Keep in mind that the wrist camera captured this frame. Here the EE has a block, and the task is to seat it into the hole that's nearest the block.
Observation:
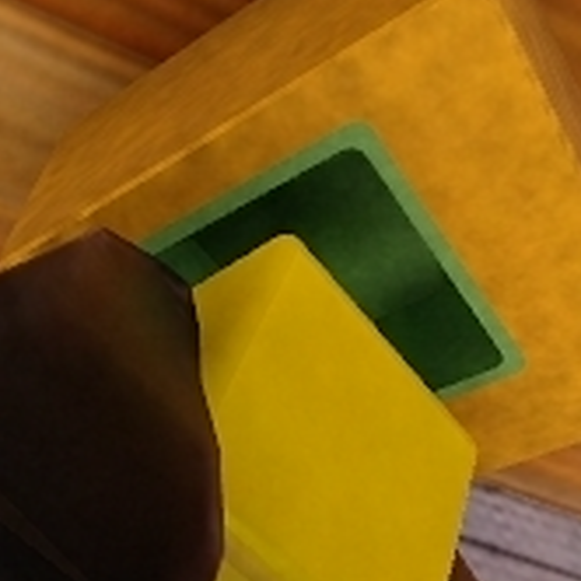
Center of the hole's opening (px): (314, 322)
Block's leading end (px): (289, 388)
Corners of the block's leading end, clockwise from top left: (104, 337), (294, 220), (484, 441), (285, 508)
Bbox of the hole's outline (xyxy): [110, 141, 508, 449]
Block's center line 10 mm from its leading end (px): (258, 458)
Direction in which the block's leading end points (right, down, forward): [0.28, -0.70, 0.66]
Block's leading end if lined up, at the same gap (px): (307, 381)
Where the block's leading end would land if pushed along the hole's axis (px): (297, 329)
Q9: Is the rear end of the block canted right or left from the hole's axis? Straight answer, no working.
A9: Left
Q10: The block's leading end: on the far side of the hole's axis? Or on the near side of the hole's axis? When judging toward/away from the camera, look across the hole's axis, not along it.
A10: Far side
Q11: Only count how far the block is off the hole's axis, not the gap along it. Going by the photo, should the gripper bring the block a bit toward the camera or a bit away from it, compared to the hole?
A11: A bit toward the camera, 1.4 mm.
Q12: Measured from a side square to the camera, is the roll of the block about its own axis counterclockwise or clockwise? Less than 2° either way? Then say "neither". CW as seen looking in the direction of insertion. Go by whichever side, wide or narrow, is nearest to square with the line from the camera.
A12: Clockwise
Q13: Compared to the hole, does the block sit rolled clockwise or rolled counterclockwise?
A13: Counterclockwise
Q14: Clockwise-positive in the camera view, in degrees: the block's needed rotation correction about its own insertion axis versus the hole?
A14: 7.4°
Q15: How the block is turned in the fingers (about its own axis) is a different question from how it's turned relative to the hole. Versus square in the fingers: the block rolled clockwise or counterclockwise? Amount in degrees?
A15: Counterclockwise, 0.7°
